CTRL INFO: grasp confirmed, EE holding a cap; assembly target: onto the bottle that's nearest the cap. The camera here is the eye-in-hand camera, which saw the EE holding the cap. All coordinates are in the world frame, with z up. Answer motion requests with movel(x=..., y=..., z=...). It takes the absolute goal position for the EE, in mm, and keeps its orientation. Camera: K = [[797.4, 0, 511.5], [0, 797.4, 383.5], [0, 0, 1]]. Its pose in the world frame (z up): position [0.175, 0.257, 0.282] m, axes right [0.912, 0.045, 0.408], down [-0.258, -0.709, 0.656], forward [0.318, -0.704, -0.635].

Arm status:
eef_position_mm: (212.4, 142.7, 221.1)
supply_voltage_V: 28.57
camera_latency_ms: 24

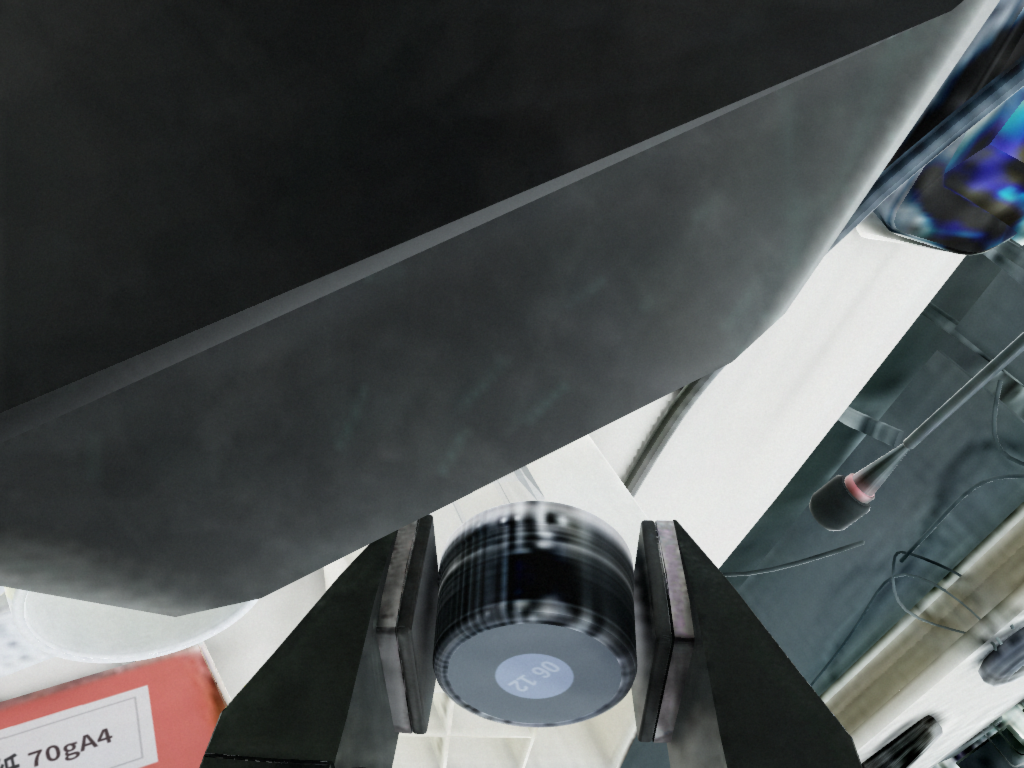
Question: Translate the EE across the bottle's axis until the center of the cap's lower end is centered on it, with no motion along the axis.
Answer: movel(x=208.1, y=138.3, z=221.1)

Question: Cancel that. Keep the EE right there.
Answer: movel(x=212.4, y=142.7, z=221.1)

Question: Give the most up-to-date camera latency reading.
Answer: 24 ms
